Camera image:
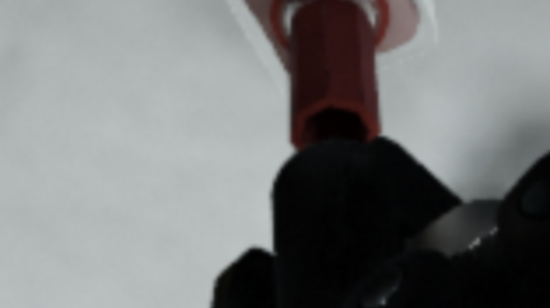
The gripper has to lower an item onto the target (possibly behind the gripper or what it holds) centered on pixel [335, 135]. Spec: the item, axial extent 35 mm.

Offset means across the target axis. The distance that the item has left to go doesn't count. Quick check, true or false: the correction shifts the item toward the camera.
False
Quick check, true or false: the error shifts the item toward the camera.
True
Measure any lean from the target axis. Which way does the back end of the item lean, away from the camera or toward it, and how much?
Toward the camera, 8.2 degrees.
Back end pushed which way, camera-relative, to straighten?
Away from the camera.
